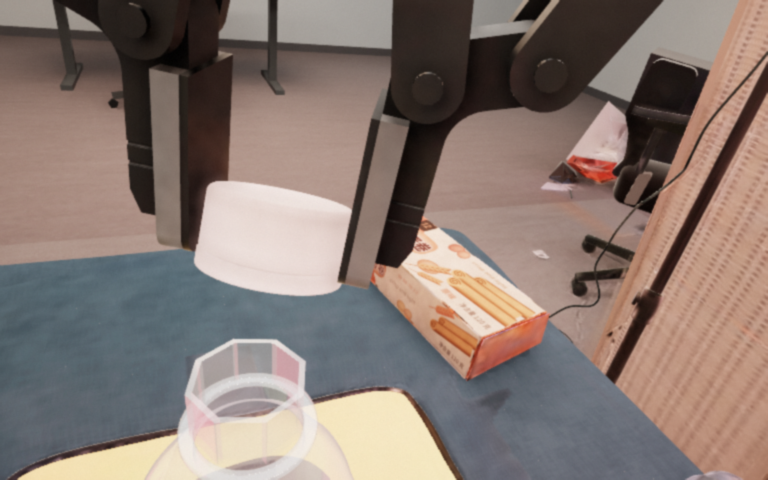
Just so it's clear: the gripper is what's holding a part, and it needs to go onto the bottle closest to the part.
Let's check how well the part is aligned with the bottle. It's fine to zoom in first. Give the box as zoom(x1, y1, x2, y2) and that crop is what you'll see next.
zoom(120, 140, 440, 460)
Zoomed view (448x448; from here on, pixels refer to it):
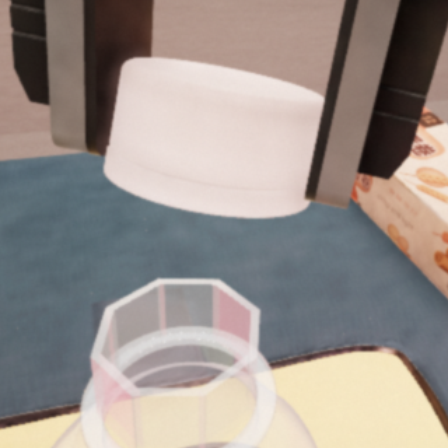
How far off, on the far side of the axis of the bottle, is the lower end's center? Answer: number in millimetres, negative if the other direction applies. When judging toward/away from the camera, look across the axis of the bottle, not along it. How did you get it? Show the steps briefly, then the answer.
Lower end at (210,183), bottle at (179,331)
Gap along the axis ≈ 20.7 mm
Pushed straight on, it lands at (209,281)
Its miss has a component of 47.5 px to the far side
Scale that way ≈ 4.3 px/mm
Offset = 47.5 / 4.3 = 11.0 mm
Answer: 11.0
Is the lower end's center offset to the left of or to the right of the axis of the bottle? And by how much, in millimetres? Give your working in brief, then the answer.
Lower end at (210,183), bottle at (179,331)
Gap along the axis ≈ 20.7 mm
Pushed straight on, it lands at (209,281)
Its miss has a component of 30.3 px right
Scale that way ≈ 6.22 px/mm
Offset = 30.3 / 6.22 = 4.9 mm
Answer: 4.9 mm right
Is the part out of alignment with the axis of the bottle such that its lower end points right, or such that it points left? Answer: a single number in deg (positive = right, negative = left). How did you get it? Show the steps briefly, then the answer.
Lower end at (210,183)
10 mm back along its center line: (221,122)
If it were straight, that would be at (210,128)
The difference has a component of 11.8 px right
At about 6.66 px/mm, that's 11.8 / 6.66 = 1.8 mm
Its back end leans asin(1.8 / 10) = 10° that way, so its lower end points left
Answer: -10
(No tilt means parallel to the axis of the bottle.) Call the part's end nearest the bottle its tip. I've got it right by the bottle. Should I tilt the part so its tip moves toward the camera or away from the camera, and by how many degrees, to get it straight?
Tip away from the camera, 19°
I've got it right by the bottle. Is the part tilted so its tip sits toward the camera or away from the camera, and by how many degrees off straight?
Tip toward the camera, 19°
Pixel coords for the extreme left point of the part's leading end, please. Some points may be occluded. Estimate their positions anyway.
(104,167)
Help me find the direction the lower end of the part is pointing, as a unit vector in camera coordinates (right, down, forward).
[-0.22, 0.96, 0.16]
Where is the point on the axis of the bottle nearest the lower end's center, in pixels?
(177,227)
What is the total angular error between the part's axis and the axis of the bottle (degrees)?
21
